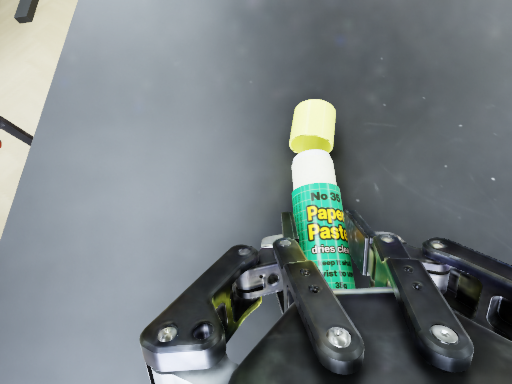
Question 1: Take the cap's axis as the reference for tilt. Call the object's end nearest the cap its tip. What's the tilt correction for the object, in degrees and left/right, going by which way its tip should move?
12° right

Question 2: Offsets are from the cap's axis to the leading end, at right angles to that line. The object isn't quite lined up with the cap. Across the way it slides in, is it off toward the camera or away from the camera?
toward

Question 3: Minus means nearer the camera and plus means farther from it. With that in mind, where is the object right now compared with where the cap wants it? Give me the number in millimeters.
-5 mm

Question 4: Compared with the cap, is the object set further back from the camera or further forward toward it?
Further forward

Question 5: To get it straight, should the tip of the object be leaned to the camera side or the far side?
Lean it 2° to the camera side.

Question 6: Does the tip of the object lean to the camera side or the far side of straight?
It leans to the far side, by 2°.

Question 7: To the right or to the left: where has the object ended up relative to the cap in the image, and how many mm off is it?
To the right, 1 mm
